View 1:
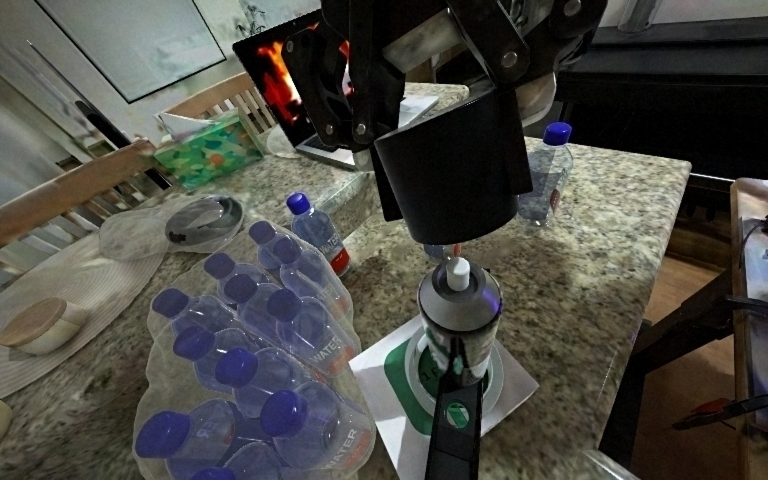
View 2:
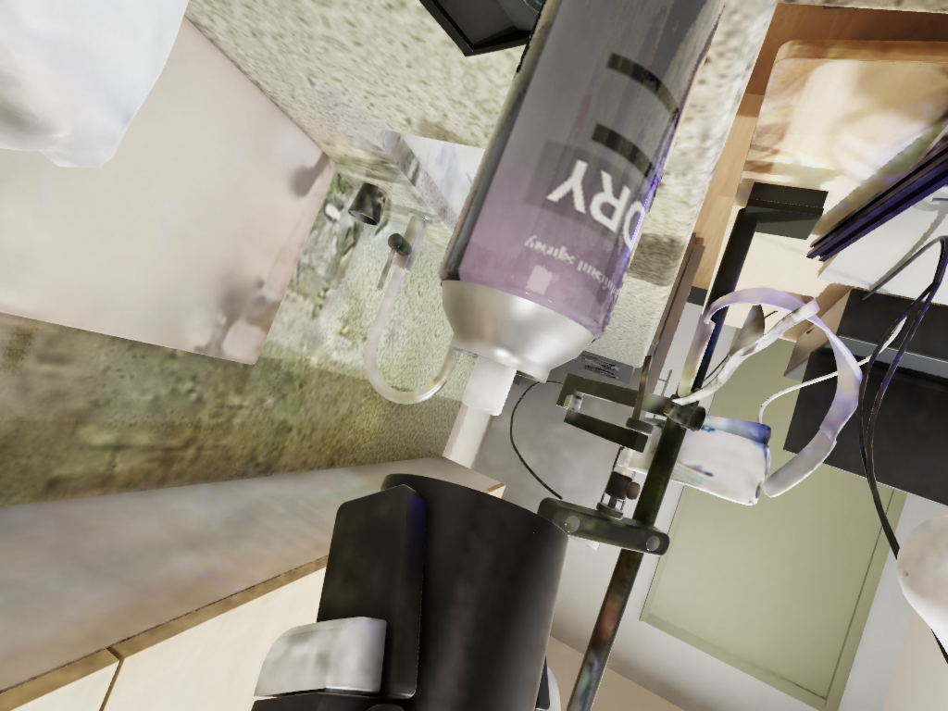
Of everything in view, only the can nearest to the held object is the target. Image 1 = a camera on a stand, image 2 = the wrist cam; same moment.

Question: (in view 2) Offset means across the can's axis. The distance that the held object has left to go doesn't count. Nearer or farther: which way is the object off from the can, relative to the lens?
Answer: Nearer
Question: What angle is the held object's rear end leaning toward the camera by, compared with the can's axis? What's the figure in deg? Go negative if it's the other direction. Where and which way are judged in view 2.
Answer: 24
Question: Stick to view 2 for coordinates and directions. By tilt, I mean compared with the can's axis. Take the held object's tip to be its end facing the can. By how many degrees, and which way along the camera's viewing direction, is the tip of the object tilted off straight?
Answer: 24° away from the camera
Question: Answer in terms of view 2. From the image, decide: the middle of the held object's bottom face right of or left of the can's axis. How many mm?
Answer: Right, 8 mm
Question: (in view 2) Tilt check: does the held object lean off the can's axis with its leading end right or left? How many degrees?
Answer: Left, 3 degrees
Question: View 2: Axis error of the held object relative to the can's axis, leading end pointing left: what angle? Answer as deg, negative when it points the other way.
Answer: 3
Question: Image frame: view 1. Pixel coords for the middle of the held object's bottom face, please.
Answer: (460, 216)
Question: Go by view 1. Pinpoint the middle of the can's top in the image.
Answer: (457, 265)
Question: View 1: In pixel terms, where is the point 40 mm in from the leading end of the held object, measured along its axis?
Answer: (435, 133)
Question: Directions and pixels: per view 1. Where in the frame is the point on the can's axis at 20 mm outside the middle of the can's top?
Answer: (457, 240)
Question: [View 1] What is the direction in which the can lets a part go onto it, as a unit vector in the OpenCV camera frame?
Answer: [0.22, 0.65, 0.73]
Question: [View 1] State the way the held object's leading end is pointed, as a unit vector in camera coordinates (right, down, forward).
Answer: [0.38, 0.84, 0.39]
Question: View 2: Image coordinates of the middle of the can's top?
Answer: (479, 409)
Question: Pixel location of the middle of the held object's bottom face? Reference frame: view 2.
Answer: (474, 510)
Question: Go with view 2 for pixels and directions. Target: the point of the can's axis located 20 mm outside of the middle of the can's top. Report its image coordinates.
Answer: (454, 474)
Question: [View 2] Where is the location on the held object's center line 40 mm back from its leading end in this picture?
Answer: (421, 681)
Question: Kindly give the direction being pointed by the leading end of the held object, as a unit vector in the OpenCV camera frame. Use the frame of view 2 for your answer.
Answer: [0.30, -0.83, 0.46]
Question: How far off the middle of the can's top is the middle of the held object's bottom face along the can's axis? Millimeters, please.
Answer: 25 mm
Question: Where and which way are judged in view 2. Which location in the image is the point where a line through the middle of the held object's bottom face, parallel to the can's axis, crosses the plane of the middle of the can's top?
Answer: (507, 421)
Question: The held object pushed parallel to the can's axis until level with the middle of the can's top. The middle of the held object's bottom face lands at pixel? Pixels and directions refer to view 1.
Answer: (460, 249)
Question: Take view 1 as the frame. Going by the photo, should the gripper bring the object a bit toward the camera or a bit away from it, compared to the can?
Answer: A bit toward the camera, 11 mm.
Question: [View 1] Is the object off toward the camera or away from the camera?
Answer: away from the camera
